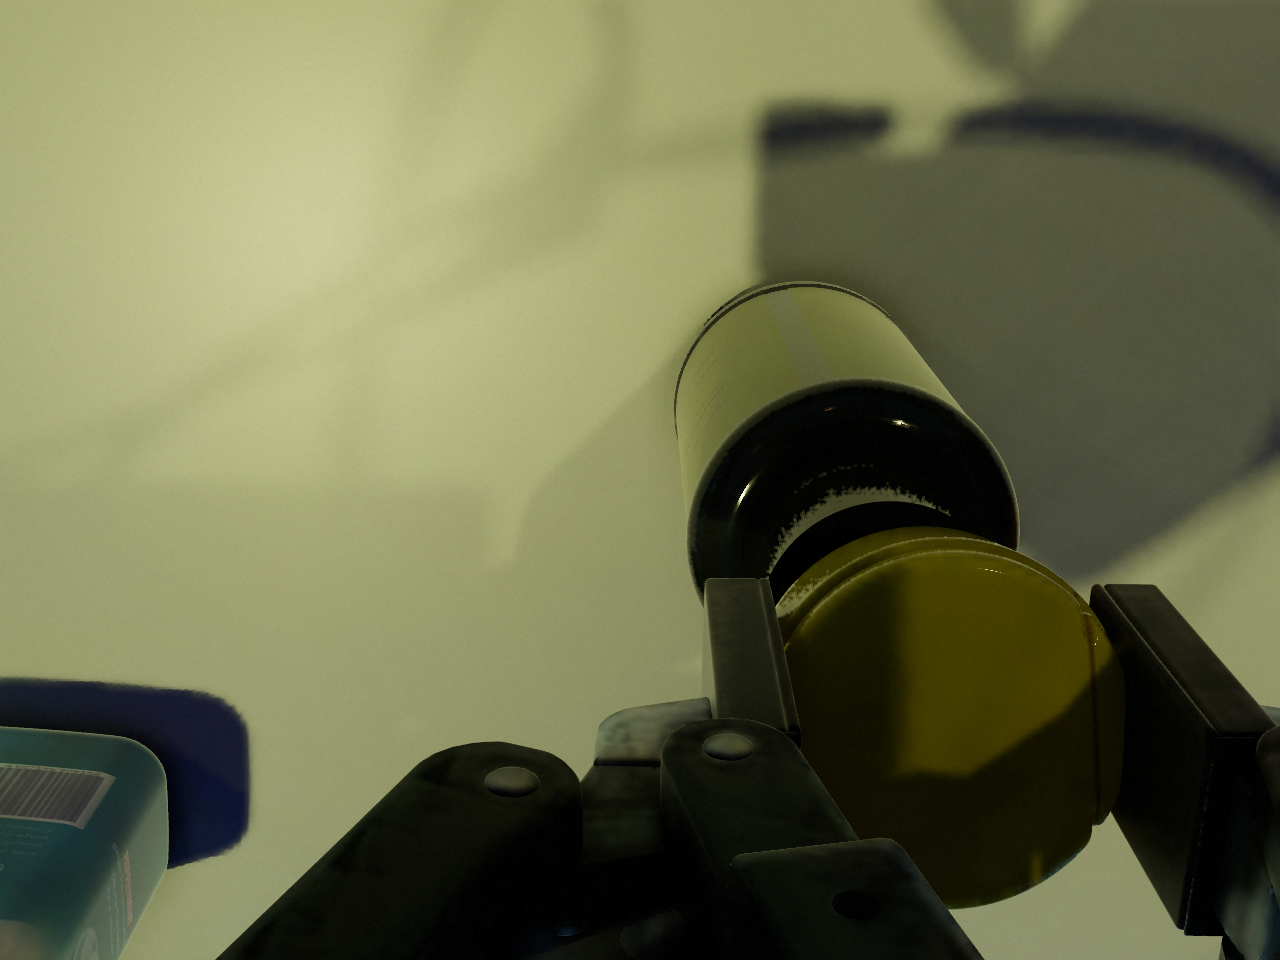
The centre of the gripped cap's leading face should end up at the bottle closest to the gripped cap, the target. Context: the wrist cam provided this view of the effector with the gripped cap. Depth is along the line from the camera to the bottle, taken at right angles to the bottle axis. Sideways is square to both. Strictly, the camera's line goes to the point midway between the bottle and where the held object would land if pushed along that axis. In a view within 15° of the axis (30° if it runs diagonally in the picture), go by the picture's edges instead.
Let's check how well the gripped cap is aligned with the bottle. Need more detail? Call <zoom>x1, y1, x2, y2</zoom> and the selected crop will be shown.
<zoom>660, 340, 1200, 880</zoom>
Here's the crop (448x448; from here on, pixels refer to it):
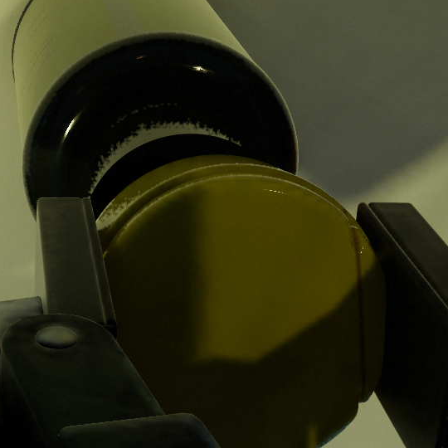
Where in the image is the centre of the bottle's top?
(184, 229)
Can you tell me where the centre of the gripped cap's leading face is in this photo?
(214, 294)
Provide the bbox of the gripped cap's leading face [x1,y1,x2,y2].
[73, 154, 355, 429]
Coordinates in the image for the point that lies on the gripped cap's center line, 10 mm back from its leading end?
(230, 313)
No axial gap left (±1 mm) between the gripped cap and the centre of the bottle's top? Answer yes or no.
No
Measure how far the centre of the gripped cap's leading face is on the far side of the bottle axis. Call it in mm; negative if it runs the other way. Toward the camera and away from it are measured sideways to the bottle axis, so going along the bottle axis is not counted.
-0.2
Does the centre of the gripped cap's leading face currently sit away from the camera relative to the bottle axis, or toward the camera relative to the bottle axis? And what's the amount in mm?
Toward, 0.2 mm
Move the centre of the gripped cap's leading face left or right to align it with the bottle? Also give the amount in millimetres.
Left, 0.5 mm
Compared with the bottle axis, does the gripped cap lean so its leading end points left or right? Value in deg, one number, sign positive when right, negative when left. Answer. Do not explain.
-5
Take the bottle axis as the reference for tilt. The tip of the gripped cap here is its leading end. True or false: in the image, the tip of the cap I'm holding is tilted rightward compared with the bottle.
False
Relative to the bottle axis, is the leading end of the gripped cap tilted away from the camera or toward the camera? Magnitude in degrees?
Away, 11°
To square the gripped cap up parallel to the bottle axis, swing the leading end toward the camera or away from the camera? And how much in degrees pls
Toward, 11°
